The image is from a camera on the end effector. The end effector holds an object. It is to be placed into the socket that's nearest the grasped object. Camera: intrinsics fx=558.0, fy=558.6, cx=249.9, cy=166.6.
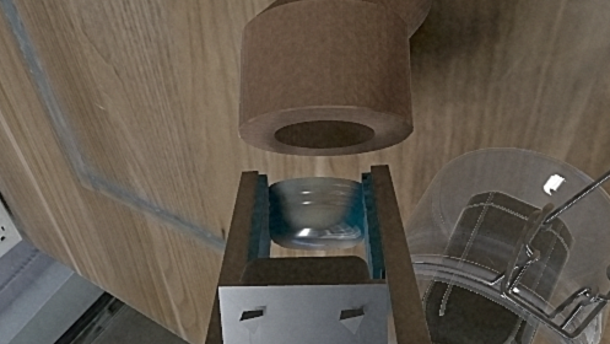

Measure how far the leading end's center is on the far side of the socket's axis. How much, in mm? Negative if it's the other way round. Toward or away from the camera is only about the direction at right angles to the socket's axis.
4
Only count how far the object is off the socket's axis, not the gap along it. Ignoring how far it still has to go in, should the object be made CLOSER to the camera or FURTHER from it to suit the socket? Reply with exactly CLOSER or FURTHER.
CLOSER
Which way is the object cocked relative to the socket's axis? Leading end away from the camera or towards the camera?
away
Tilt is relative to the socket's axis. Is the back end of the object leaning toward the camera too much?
Yes
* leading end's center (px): (315, 188)
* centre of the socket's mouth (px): (324, 135)
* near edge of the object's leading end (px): (315, 177)
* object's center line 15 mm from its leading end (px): (316, 230)
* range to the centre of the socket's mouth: 19.9 cm
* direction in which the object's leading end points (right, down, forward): [0.01, -0.97, 0.26]
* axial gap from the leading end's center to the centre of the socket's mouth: 18 mm
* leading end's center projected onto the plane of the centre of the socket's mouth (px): (315, 138)
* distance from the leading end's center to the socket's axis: 5 mm
